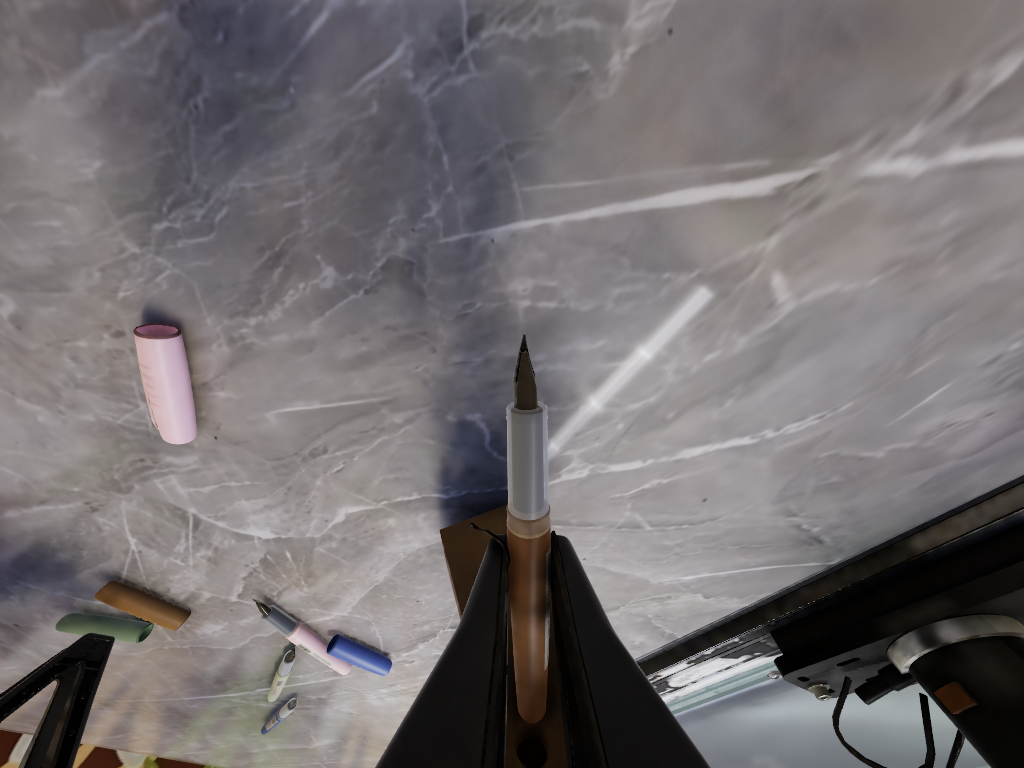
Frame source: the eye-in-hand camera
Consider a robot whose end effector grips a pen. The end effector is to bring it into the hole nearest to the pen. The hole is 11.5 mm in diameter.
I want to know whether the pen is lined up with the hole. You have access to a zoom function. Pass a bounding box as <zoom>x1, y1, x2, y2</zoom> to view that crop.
<zoom>450, 558, 660, 768</zoom>
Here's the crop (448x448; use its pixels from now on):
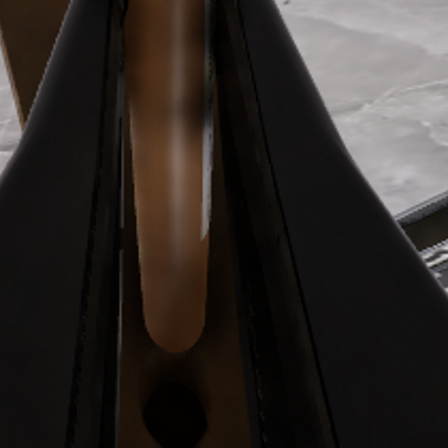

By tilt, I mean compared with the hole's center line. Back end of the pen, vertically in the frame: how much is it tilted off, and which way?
12.3°, up

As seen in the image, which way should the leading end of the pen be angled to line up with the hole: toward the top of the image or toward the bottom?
top

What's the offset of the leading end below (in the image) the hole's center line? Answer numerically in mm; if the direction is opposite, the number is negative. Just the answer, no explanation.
-7.2

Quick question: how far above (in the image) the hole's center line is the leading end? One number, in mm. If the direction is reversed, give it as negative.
7.2

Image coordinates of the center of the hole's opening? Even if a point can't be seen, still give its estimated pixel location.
[175, 391]

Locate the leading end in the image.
[174, 319]

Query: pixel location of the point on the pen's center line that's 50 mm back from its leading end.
[171, 80]

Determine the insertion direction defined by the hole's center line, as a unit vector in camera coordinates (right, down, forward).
[0.02, 0.88, 0.48]

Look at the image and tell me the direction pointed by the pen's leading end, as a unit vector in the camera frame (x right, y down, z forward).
[0.03, 0.96, 0.28]

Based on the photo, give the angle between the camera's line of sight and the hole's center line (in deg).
12.1 degrees

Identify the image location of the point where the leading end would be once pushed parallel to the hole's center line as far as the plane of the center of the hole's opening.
[174, 325]
